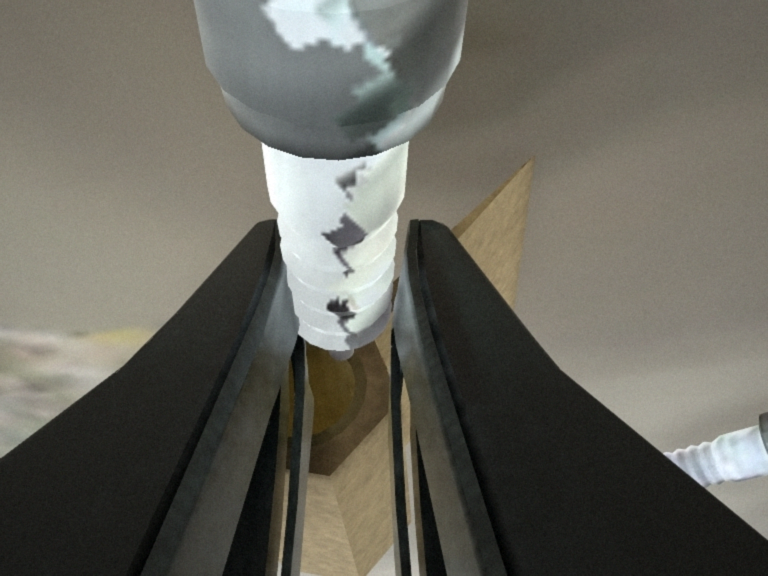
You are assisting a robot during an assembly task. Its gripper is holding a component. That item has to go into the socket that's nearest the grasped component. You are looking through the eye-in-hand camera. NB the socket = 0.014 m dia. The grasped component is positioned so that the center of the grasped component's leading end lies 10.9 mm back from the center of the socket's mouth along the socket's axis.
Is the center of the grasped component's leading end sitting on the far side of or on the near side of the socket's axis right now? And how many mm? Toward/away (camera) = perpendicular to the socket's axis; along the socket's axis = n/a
2.8 mm to the near side
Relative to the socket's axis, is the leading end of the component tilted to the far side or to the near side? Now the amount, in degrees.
2° to the far side
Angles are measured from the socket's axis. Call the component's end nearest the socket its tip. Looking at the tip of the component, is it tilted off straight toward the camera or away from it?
Away
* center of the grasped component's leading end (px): (341, 349)
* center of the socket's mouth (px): (300, 386)
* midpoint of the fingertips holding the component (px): (344, 269)
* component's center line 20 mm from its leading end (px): (338, 242)
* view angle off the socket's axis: 30°
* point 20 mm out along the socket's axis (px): (274, 297)
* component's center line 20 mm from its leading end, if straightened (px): (320, 240)
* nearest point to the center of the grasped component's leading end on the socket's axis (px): (287, 342)
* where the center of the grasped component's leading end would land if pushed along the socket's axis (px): (349, 393)
